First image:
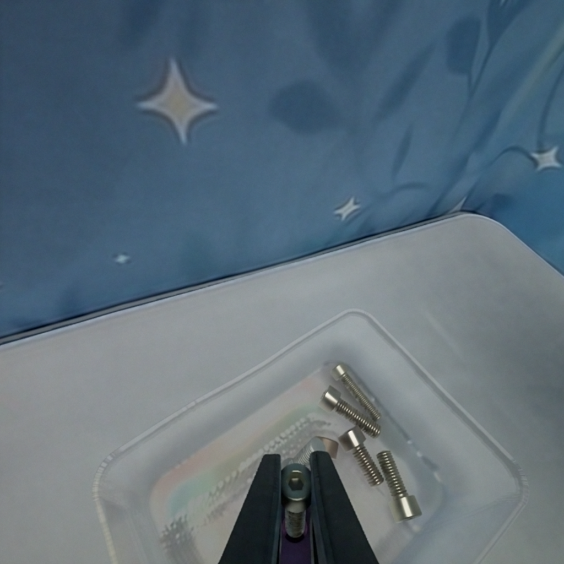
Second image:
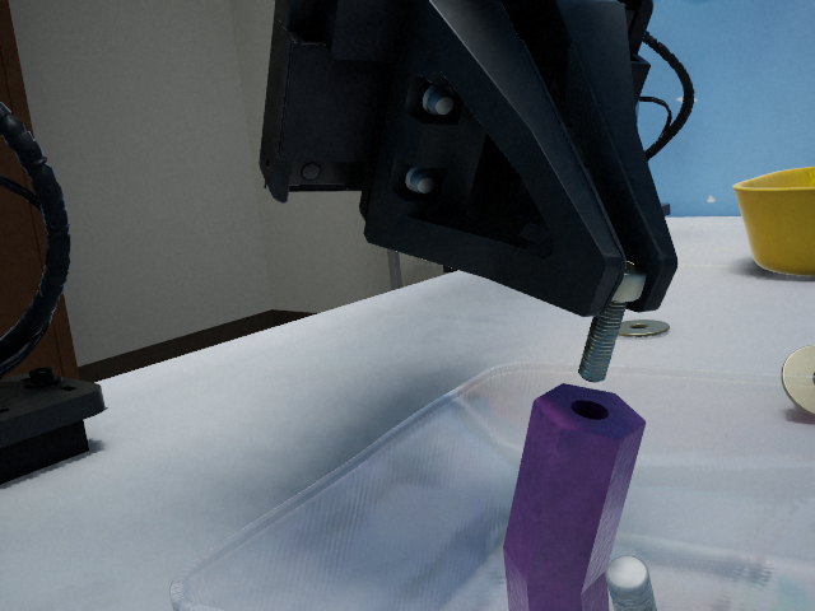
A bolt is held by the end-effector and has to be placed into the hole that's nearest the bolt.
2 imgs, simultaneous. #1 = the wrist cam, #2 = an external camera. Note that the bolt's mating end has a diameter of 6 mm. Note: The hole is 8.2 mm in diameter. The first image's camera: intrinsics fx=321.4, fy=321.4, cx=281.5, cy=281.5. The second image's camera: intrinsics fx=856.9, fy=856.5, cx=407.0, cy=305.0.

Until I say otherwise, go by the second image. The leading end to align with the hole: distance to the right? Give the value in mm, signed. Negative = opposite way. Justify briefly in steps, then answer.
Leading end at (590, 376), hole at (589, 409)
Gap along the axis ≈ 7.1 mm
Pushed straight in, it lands at (584, 405)
Its miss has a component of 6.4 px to the left
Scale that way ≈ 4.71 px/mm
Offset = 6.4 / 4.71 = 1.4 mm
Answer: 1.4

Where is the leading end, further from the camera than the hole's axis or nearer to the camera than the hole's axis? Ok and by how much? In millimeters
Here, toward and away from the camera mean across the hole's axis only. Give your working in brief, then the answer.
The second image: leading end at (590, 376), hole at (589, 409)
The first image: leading end at (295, 526), hole at (294, 527)
Let g be the gap along the axis, d the offset away from the second image's camera, and s the offset to the right in the second image
s ≈ -1.4 mm
In the second image it looks 7.0 mm out along the axis: 0.89 g + 0.46 d = 7.0
In the first image it looks 0.1 mm out along the axis: 0.28 g - 0.74 d + 0.62 s = 0.1
Solving: g = 7.1 mm, d = 1.4 mm
Answer: Further, 1.4 mm

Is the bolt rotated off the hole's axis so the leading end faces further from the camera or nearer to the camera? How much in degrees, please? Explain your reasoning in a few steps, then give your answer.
Leading end at (590, 376)
10 mm back along its center line: (602, 336)
If it were straight, that would be at (600, 334)
The difference has a component of 1.4 px nearer to the camera
At about 1.82 px/mm, that's 1.4 / 1.82 = 0.8 mm
Its tail end leans asin(0.8 / 10) = 5° that way, so its leading end points further from the camera
Answer: Further, 5 degrees

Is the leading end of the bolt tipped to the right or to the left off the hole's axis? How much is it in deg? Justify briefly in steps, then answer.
Leading end at (590, 376)
10 mm back along its center line: (602, 336)
If it were straight, that would be at (600, 334)
The difference has a component of 1.9 px to the right
At about 4.87 px/mm, that's 1.9 / 4.87 = 0.4 mm
Its tail end leans asin(0.4 / 10) = 2° that way, so its leading end points to the left
Answer: Left, 2 degrees
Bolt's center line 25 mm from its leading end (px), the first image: (295, 484)
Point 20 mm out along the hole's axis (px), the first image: (294, 503)
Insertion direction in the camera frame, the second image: [-0.12, 0.91, 0.39]
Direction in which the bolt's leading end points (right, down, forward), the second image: [-0.14, 0.88, 0.46]
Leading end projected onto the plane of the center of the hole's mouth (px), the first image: (295, 534)
